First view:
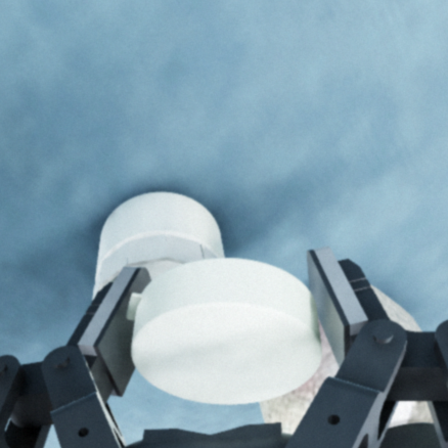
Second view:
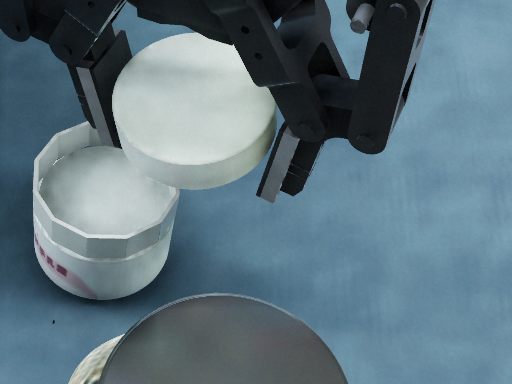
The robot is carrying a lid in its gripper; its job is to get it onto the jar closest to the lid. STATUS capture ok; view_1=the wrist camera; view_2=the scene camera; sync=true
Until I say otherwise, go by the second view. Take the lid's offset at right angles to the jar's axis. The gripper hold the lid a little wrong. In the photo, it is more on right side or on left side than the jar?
Right side
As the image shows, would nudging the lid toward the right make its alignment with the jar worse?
Yes
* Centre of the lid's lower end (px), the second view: x=197, y=123
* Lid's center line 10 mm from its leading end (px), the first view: x=226, y=345
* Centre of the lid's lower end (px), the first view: x=226, y=317
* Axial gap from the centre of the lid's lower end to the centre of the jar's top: 26 mm
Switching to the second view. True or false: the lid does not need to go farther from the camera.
True
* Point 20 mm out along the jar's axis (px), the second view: x=109, y=142
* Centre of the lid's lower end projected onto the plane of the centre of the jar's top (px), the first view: x=217, y=263
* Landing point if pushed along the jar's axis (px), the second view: x=189, y=168
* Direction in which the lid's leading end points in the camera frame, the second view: [0.02, 0.53, 0.85]
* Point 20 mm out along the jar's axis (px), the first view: x=165, y=355
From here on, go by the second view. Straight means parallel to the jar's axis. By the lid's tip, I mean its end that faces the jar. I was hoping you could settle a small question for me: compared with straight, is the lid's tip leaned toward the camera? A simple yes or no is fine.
No
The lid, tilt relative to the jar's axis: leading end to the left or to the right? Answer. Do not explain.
Right
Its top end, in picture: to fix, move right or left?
right
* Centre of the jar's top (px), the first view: x=163, y=314
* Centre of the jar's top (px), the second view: x=107, y=177
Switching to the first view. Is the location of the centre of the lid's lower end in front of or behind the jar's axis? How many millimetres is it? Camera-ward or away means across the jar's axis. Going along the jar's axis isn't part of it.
21 mm in front
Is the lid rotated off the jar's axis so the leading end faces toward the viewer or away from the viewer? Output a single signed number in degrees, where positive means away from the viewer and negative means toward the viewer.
-9
